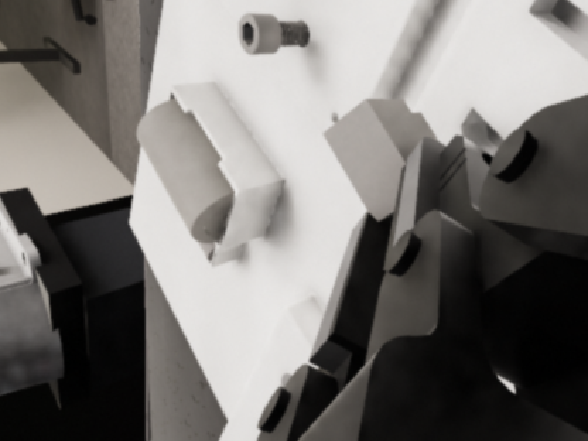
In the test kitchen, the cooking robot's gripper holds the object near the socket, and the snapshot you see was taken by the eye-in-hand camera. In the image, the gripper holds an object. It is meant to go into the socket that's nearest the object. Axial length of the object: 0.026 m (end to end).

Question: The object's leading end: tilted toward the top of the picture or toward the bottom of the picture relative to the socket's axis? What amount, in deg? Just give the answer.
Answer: down, 1°

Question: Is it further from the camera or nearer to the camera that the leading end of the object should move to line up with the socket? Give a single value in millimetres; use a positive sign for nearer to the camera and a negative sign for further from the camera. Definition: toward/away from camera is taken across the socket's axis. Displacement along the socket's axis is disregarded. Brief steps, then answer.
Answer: Leading end at (425, 149), socket at (486, 146)
Gap along the axis ≈ 14.5 mm
Pushed straight in, it lands at (463, 139)
Its miss has a component of 19.9 px further from the camera
Scale that way ≈ 2.98 px/mm
Offset = 19.9 / 2.98 = 6.7 mm
Final answer: 6.7

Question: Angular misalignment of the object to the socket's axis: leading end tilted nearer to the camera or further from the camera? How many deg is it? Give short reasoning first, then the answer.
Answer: Leading end at (425, 149)
20 mm back along its center line: (385, 158)
If it were straight, that would be at (361, 167)
The difference has a component of 21.2 px nearer to the camera
At about 3.08 px/mm, that's 21.2 / 3.08 = 6.9 mm
Its tail end leans asin(6.9 / 20) = 20° that way, so its leading end points further from the camera
Final answer: further, 20°

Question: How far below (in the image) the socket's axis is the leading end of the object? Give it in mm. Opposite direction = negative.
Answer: -3.4
